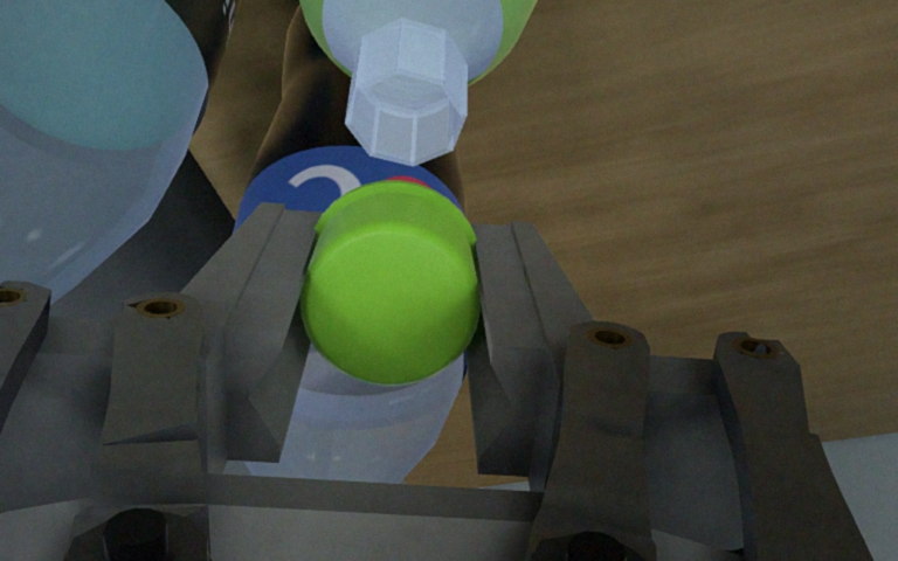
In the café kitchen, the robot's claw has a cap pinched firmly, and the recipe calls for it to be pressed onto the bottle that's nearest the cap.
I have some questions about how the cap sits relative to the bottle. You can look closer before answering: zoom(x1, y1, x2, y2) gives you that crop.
zoom(120, 0, 680, 560)
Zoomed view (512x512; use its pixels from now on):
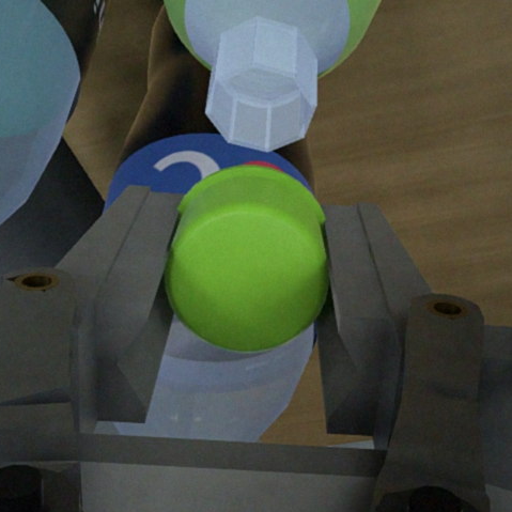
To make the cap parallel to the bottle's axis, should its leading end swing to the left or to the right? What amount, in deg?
0 deg
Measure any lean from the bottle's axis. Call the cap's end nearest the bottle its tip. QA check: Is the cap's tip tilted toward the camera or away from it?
The tip is tilted 28° away from the camera.
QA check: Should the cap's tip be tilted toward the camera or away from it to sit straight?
The tip should be tilted 28° toward the camera.
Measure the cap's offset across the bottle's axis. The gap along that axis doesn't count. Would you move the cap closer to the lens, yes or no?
Yes
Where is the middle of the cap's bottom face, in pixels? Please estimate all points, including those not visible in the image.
(249, 242)
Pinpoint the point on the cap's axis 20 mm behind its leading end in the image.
(247, 277)
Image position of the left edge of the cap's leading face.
(169, 236)
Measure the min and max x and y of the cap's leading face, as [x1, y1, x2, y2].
[170, 165, 329, 315]
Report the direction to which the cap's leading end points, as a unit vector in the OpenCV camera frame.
[-0.03, -0.34, 0.94]
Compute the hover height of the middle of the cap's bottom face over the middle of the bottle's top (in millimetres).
42 mm
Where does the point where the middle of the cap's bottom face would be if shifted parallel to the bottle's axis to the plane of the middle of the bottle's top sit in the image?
(259, 115)
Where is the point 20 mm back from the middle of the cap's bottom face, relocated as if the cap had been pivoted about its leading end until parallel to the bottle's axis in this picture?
(244, 319)
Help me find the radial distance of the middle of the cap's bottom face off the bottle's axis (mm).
2 mm
